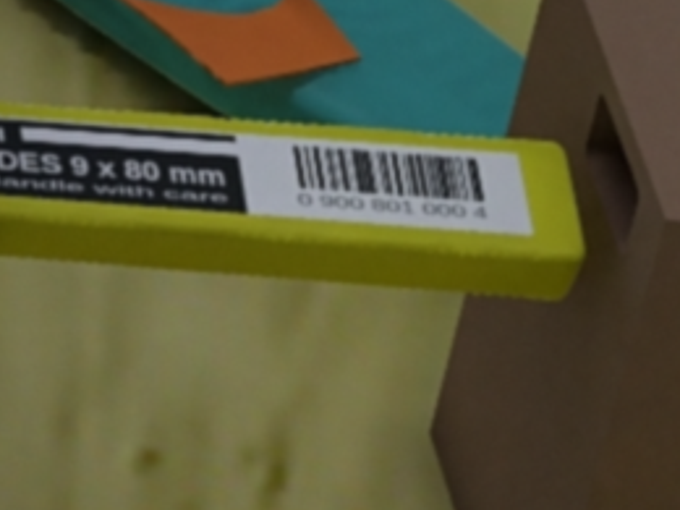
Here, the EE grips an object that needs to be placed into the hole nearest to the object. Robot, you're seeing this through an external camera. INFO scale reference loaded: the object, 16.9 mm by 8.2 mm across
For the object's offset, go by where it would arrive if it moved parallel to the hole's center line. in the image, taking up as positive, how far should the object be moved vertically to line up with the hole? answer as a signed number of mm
+5.2 mm
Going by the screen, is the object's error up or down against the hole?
The error is down on the screen.
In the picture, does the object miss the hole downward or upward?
It misses downward in the picture.
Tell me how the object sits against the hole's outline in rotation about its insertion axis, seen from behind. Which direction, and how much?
Clockwise, 11 degrees
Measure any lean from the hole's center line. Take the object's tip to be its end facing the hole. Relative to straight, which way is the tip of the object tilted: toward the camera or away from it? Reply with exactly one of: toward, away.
away
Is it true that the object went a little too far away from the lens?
Yes
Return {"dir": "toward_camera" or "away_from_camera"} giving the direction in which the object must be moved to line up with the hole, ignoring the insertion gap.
{"dir": "toward_camera"}
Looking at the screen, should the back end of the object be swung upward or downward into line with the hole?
downward
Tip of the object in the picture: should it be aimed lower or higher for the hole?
higher
